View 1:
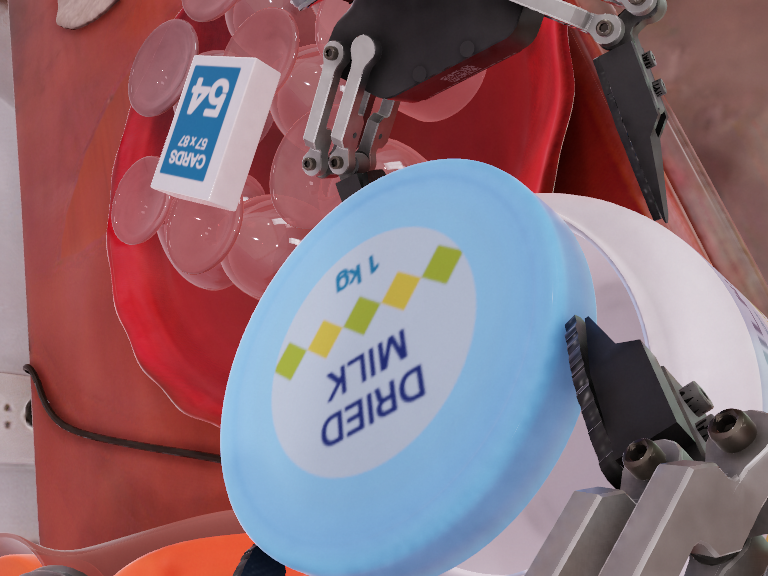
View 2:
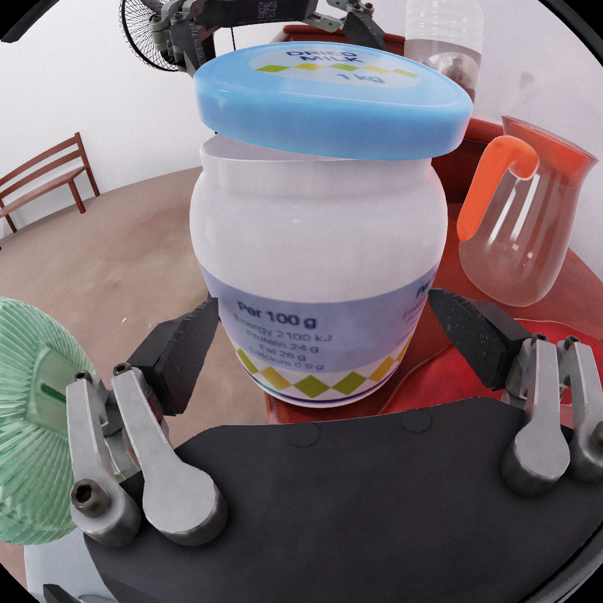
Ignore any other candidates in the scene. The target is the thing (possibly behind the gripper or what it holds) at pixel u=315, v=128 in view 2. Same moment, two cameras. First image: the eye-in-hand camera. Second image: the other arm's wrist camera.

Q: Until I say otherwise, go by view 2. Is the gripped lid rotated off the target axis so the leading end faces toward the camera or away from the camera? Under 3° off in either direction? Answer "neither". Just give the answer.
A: Away
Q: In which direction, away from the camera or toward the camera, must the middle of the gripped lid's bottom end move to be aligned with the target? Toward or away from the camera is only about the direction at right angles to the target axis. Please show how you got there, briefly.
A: View 2: leading end at (333, 93), target at (315, 128)
View 1: leading end at (402, 367), target at (463, 382)
Let g be the gap along the axis, d the offset away from view 2's camera, and s the offset to the right in view 2
s ≈ 8.5 mm
In view 2 it looks 17.3 mm out along the axis: 0.98 g + 0.19 d - 0.01 s = 17.3
In view 1 it looks 0.2 mm across the axis (down is positive): 0.94 d + 0.35 s = 0.2
Solving: g = 18.3 mm, d = -3.0 mm
Answer: Away
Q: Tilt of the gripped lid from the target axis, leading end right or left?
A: Left
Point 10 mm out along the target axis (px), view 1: (445, 377)
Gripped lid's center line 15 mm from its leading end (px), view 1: (366, 345)
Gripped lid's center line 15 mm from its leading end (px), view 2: (335, 63)
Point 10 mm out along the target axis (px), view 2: (314, 109)
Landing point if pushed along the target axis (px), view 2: (333, 129)
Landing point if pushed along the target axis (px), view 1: (437, 376)
